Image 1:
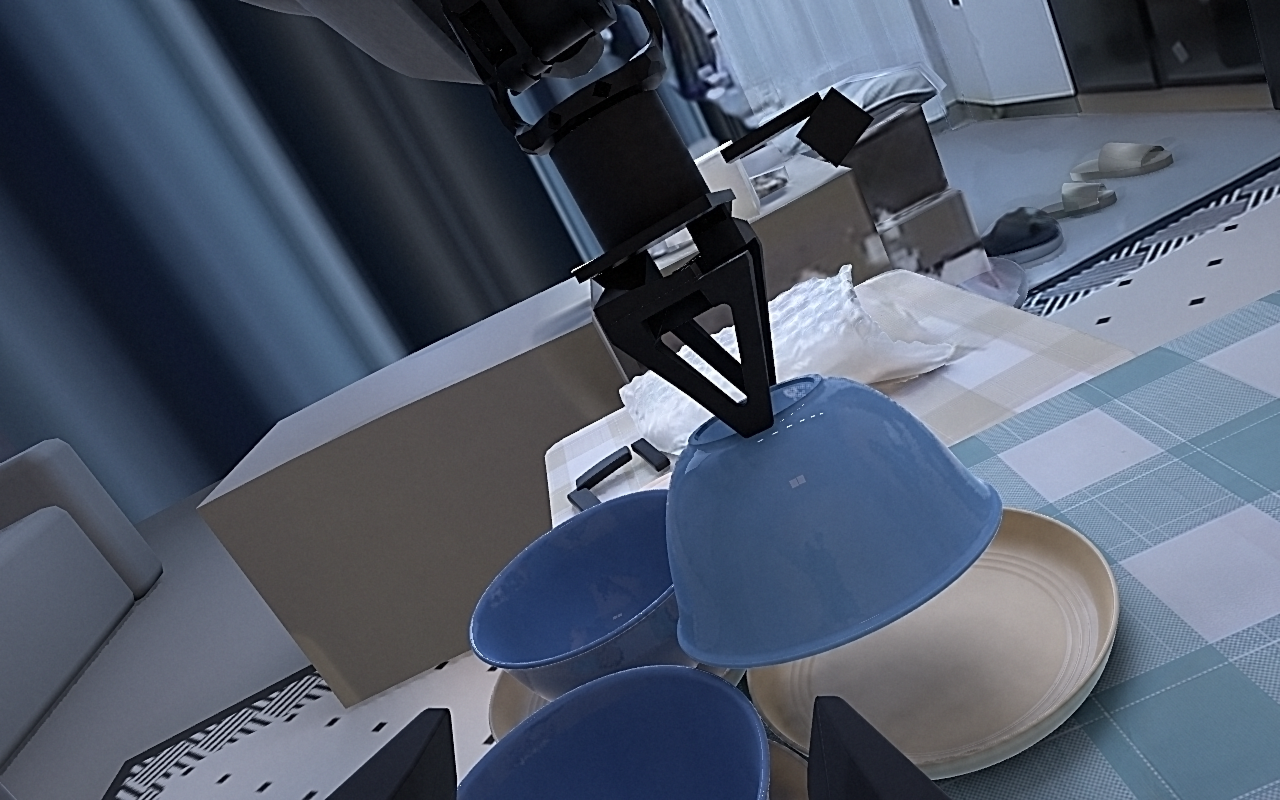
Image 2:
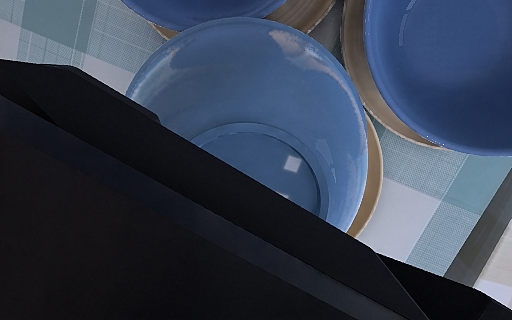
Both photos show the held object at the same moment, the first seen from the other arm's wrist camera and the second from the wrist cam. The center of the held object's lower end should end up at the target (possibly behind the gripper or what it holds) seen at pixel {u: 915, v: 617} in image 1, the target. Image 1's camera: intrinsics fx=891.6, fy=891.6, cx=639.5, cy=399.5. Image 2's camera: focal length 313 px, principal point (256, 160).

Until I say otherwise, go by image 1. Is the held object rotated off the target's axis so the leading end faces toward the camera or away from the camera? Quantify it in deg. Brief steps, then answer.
If it were straight, the held object would be seen about 57° from end-on
It's seen about 68° from end-on
Its tail end leans 68 - 57 = 11° away from the camera, so its leading end points toward the camera
Answer: toward, 11°

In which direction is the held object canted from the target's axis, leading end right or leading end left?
right

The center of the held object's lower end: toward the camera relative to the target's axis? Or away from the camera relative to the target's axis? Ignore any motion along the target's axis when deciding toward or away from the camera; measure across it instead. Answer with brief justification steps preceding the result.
Image 1: leading end at (832, 563), target at (915, 617)
Image 2: leading end at (244, 152), target at (269, 174)
Let g be the gap along the axis, d the offset away from image 1's camera, and s the offset to the right in image 1
s ≈ -27.1 mm
In image 1 it looks 37.5 mm out along the axis: 0.79 g + 0.61 d + 0.02 s = 37.5
In image 2 it looks -21.8 mm across the axis (right is positive): 1.0 d - 0.09 s = -21.8
Solving: g = 66.9 mm, d = -24.2 mm
Answer: toward
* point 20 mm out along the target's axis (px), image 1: (902, 588)
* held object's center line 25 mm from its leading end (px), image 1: (810, 520)
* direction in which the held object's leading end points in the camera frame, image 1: [0.46, 0.88, 0.12]
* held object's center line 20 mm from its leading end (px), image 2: (244, 160)
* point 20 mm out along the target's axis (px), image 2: (266, 181)
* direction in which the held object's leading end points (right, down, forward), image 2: [-0.04, -0.28, 0.96]
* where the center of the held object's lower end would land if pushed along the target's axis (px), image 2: (257, 137)
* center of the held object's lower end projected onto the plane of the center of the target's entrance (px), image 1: (880, 664)

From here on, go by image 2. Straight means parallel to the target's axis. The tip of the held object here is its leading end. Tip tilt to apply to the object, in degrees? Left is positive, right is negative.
-11°

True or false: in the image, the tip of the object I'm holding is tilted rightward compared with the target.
False

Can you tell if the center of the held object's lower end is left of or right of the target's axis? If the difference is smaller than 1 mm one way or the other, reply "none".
left

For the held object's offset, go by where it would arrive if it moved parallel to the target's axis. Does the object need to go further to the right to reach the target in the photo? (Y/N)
Y
